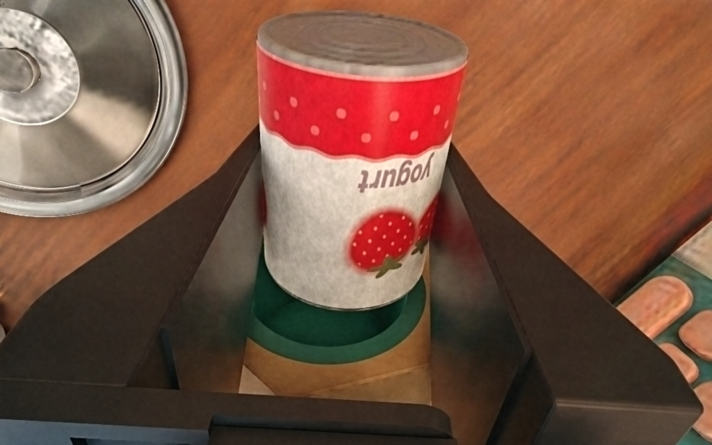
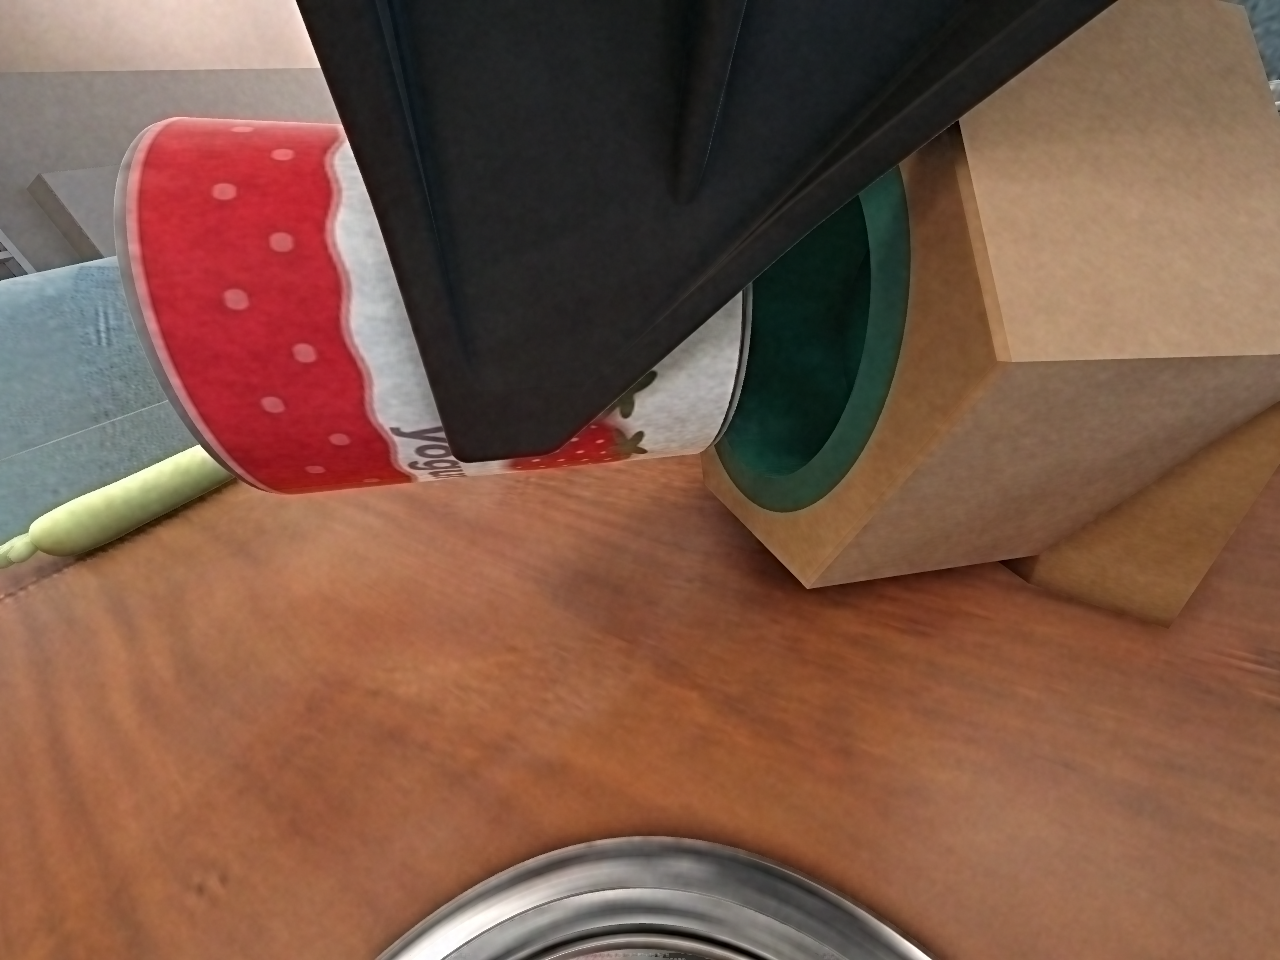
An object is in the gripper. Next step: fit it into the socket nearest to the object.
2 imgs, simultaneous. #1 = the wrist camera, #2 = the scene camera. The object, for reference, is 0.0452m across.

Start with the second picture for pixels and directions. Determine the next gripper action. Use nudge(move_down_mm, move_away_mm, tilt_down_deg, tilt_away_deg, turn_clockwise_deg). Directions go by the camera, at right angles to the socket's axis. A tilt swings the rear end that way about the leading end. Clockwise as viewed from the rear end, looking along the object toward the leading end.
nudge(1.9, -4.1, -2, -1, 0)
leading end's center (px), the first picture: (344, 255)
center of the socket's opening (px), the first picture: (327, 281)
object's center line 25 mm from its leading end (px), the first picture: (351, 180)
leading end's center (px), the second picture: (691, 313)
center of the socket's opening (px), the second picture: (763, 325)
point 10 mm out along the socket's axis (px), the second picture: (704, 326)
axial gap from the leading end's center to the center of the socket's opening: 11 mm
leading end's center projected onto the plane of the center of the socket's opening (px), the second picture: (752, 313)
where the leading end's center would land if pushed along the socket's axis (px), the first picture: (342, 282)
